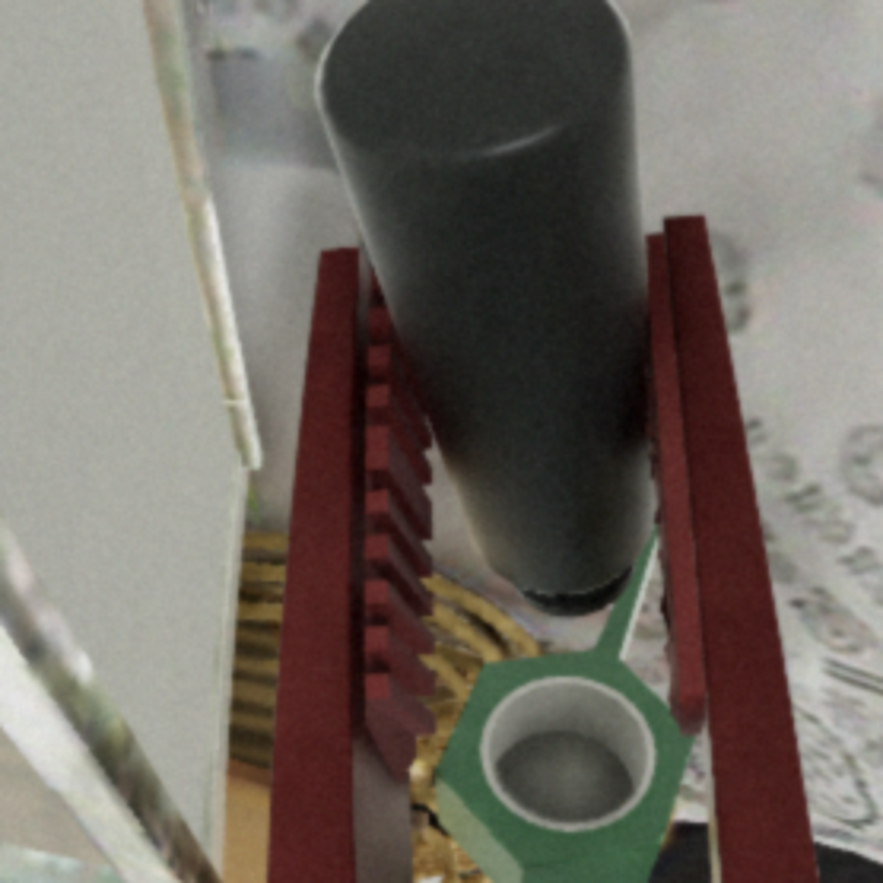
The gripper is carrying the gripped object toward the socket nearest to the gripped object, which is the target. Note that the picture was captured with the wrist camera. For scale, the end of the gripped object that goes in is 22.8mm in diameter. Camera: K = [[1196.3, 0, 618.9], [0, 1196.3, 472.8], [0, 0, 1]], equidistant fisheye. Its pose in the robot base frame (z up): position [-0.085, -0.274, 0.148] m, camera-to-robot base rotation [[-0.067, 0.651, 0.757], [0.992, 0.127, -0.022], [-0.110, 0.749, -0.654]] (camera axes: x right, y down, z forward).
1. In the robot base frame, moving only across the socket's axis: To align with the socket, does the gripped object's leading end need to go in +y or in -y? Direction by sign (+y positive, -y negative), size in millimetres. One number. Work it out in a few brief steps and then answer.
Move right ≈ 3.3 mm, along [0.04, 1.00, -0.01]
Move away from the camera ≈ -9.7 mm, along [0.00, -0.01, -1.00]
y: 3.3 × 1.0 + -9.7 × -0.01 = 3.4 mm
So: +3.4
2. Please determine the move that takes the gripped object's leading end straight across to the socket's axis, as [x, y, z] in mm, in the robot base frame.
[0.1, 3.4, 9.7]
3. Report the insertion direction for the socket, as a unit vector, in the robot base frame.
[1.00, -0.04, 0.00]
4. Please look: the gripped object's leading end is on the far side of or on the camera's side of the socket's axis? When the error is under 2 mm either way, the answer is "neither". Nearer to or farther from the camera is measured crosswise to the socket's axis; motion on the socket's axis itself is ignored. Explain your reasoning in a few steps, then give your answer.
Leading end at [572, 561], socket at [568, 751]
Gap along the axis ≈ 34.9 mm
Pushed straight in, it lands at [555, 693]
Its miss has a component of 55.4 px away from the camera
Scale that way ≈ 5.71 px/mm
Offset = 55.4 / 5.71 = 9.7 mm
So: Far side
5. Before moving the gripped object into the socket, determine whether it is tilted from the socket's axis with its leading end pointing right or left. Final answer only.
Right
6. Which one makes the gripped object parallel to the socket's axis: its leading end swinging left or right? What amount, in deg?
8° left
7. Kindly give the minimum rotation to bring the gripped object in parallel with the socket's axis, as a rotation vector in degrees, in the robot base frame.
[-1, -12, -8]
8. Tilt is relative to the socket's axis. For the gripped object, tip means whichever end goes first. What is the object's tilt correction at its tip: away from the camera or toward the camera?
The tip needs 12° toward the camera.
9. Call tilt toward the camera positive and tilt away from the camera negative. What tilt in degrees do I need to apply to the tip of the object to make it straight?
+12°
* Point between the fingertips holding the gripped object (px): [523, 297]
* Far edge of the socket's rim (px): [577, 683]
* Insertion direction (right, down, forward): [-0.11, 0.64, 0.76]
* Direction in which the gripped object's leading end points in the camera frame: [0.06, 0.49, 0.87]
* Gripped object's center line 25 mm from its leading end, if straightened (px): [589, 433]
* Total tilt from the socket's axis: 15°
